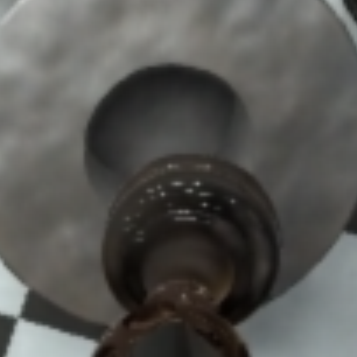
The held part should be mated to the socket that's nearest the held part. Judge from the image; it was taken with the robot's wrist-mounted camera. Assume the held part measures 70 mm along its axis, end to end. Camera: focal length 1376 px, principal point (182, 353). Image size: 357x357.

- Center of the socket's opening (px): (170, 149)
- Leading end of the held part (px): (193, 235)
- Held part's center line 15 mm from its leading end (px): (188, 278)
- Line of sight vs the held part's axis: 26°
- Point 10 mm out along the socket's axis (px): (177, 170)
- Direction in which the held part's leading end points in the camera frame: [0.06, -0.51, 0.86]
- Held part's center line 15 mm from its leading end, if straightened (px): (207, 276)
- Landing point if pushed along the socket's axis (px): (171, 168)
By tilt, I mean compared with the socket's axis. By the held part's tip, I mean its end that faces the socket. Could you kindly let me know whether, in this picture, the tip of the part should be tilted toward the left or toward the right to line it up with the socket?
The tip should be tilted toward the left.
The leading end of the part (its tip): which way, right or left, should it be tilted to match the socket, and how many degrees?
Left, 11°
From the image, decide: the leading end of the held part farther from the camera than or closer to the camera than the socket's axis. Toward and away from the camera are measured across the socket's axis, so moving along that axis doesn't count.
Farther
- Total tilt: 11°
